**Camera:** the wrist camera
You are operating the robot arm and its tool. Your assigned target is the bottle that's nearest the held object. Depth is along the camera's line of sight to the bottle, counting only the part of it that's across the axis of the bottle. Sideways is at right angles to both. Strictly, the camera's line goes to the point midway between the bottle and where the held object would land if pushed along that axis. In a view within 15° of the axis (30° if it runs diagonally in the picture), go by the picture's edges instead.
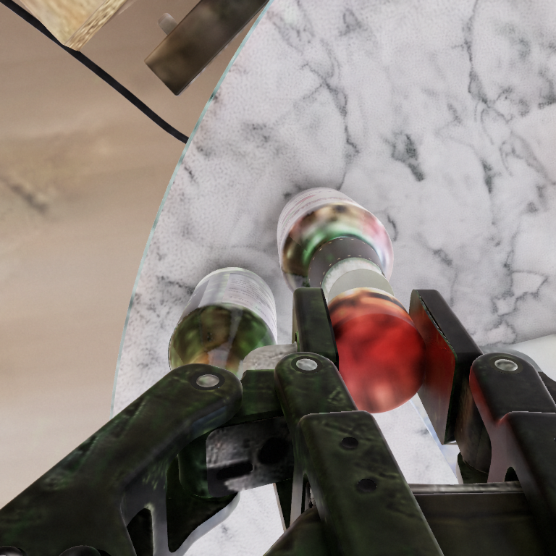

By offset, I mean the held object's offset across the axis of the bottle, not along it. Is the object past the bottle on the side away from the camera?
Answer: No
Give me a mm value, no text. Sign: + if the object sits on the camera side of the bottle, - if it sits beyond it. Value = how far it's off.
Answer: 3.6
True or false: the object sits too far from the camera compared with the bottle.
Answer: False
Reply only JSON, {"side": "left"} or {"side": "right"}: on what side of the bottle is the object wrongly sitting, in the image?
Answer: {"side": "left"}
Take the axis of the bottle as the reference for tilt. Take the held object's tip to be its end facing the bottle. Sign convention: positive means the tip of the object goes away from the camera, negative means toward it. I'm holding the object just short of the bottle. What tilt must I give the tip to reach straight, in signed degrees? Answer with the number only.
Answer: 4
